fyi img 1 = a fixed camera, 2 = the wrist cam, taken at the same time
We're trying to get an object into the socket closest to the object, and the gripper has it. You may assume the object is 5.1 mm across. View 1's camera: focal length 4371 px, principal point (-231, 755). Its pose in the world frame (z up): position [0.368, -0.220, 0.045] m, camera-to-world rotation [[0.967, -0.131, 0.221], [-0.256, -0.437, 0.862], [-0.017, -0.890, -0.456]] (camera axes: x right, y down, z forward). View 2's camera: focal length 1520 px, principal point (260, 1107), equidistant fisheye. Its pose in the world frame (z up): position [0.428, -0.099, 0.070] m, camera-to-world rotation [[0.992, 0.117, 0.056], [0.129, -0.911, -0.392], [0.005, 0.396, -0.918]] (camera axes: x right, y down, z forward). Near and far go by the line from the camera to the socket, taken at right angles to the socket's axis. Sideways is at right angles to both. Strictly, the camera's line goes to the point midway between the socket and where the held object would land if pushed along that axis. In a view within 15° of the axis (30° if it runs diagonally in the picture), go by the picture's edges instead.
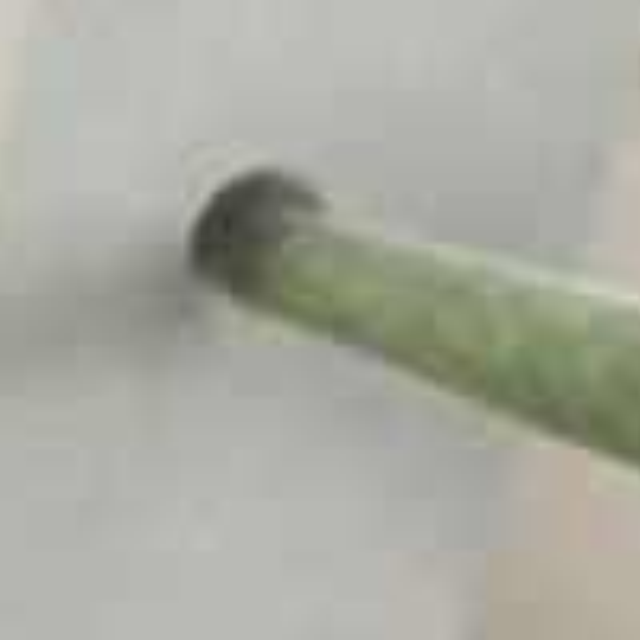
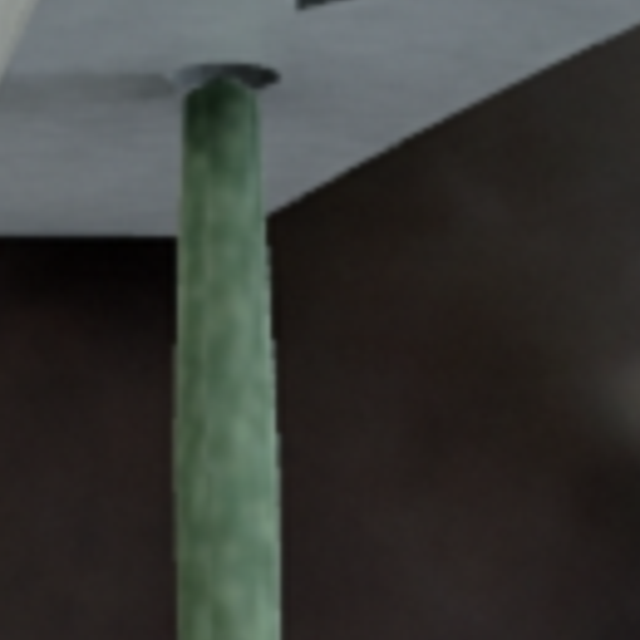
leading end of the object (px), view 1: (257, 254)
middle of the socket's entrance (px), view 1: (260, 243)
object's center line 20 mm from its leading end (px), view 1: (550, 355)
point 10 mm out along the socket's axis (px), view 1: (392, 335)
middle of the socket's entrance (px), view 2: (225, 77)
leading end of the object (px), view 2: (220, 83)
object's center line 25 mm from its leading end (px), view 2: (227, 529)
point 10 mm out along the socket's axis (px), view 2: (223, 253)
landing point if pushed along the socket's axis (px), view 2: (220, 78)
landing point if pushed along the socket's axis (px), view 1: (253, 252)
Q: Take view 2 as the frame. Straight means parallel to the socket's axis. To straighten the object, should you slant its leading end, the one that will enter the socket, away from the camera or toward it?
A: toward
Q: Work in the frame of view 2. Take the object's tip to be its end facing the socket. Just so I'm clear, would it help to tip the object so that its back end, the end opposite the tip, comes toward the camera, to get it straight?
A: No
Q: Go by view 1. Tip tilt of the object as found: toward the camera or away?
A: As found, the tip is tilted 5° away from the camera.
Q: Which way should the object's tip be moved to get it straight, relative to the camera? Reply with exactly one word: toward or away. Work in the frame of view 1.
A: toward
